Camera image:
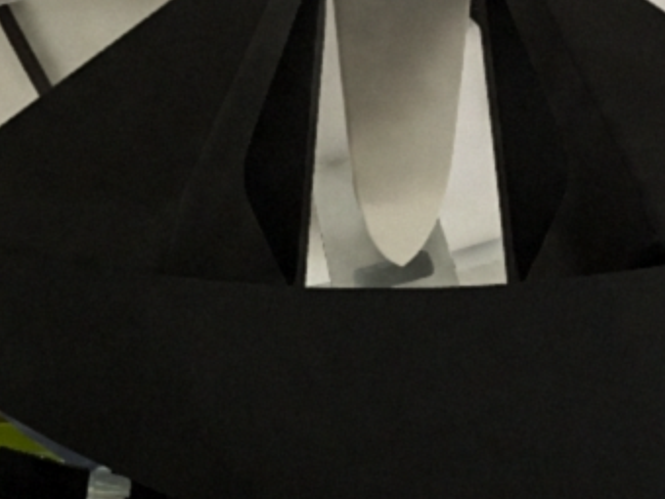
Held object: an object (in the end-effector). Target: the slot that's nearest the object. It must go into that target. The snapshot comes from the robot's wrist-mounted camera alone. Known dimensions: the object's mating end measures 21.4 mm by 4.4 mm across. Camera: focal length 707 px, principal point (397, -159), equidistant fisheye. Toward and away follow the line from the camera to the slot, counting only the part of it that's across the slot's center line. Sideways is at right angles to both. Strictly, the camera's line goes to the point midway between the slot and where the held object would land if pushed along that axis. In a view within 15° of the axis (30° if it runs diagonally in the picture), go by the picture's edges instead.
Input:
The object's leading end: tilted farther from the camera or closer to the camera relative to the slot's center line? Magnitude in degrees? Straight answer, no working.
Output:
farther, 4.9°

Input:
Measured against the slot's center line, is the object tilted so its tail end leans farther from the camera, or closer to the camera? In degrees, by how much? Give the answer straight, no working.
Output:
closer, 4.9°

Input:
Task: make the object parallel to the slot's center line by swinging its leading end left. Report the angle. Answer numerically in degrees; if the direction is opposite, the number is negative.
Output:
-8.9

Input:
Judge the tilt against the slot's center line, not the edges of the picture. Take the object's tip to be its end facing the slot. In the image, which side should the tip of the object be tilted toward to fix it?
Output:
Right

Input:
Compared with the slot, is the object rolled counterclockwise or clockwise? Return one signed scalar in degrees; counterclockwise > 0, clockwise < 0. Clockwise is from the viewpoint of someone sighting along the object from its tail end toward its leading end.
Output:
-2.8

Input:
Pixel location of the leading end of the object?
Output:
(400, 261)

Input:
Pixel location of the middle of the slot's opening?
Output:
(393, 272)

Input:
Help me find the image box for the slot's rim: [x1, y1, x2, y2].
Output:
[353, 251, 433, 293]

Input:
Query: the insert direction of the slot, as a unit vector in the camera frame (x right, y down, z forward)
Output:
[0.17, 0.82, 0.55]

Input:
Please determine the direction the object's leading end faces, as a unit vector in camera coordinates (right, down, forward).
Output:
[0.00, 0.82, 0.57]

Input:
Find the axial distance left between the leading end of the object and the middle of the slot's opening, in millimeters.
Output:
7.8 mm

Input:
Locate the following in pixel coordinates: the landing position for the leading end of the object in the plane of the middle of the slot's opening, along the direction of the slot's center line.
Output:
(404, 269)

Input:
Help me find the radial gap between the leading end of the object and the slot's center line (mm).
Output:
4.0 mm
